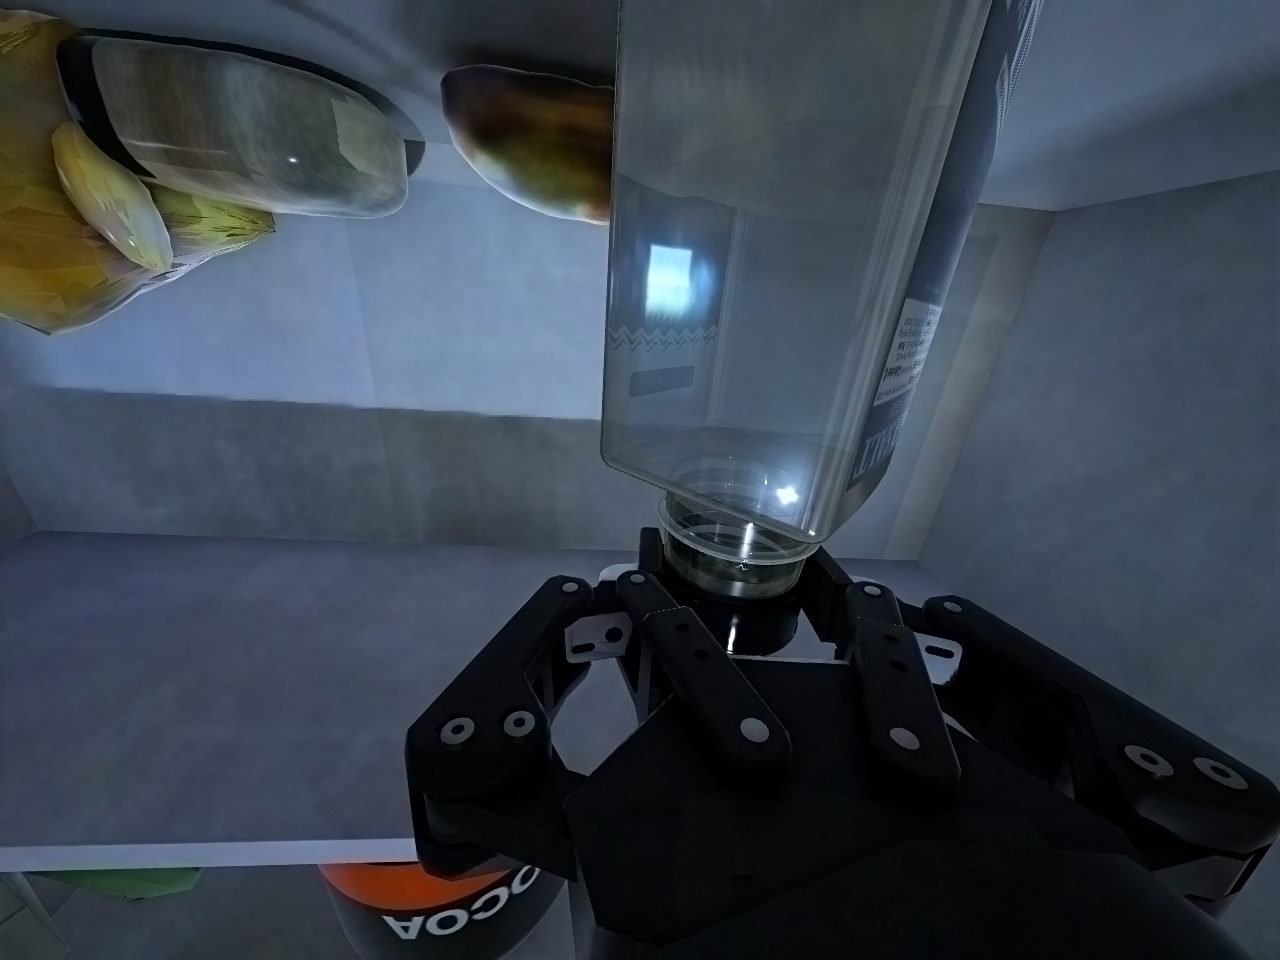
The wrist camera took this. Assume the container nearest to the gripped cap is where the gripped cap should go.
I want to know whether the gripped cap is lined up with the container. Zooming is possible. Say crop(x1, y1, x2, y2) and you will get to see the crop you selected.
crop(610, 410, 890, 690)
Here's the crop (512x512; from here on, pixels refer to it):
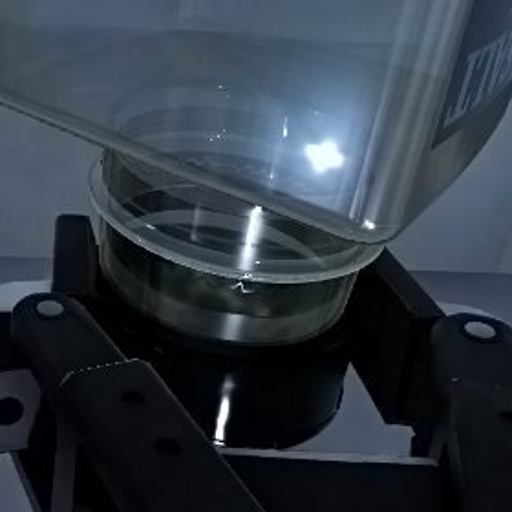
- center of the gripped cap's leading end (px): (217, 281)
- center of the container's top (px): (219, 266)
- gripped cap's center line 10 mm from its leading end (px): (210, 324)
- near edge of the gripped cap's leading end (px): (202, 356)
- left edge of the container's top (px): (100, 240)
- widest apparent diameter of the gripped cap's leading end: 282 px
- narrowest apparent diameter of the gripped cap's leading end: 131 px
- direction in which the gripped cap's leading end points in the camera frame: [0.08, -0.95, -0.31]
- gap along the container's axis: 4 mm
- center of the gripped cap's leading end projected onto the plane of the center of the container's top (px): (220, 266)
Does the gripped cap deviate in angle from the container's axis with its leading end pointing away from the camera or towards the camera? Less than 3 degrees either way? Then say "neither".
away
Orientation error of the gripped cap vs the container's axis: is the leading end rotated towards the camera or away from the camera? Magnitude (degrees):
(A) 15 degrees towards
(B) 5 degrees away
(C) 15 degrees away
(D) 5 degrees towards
B
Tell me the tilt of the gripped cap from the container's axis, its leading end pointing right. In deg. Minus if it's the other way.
-1
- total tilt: 5 degrees
